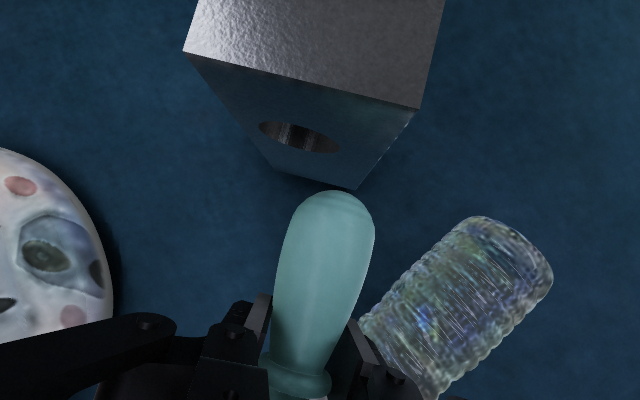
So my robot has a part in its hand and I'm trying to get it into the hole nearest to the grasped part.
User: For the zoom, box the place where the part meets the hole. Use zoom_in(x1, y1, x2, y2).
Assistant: zoom_in(160, 20, 540, 400)
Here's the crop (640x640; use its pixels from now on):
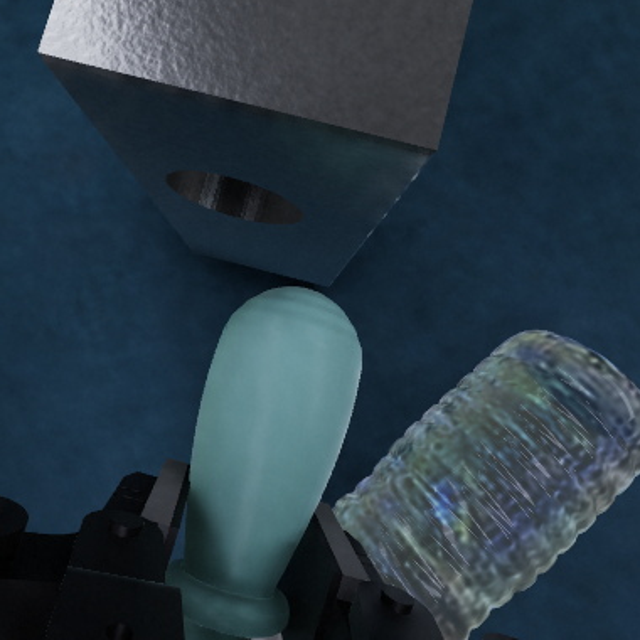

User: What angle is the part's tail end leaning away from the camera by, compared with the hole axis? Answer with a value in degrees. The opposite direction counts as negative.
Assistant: -8.5

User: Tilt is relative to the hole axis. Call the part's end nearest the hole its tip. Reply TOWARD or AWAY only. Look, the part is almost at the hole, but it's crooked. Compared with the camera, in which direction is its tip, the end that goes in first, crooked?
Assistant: AWAY

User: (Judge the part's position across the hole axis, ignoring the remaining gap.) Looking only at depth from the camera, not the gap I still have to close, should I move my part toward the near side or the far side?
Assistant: Toward the far side.

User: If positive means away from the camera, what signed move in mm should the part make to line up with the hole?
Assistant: +2.3 mm

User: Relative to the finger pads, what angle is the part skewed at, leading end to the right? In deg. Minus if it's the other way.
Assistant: -0.8

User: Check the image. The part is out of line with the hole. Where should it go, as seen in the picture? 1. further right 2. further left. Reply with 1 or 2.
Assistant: 2

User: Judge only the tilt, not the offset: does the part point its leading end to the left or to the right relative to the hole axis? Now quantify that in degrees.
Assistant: right, 1.2°
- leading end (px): [307, 290]
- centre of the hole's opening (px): [234, 200]
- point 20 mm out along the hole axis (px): [212, 280]

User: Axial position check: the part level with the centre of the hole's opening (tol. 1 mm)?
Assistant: no
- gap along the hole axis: 16.9 mm
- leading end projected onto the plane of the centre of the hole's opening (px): [325, 221]
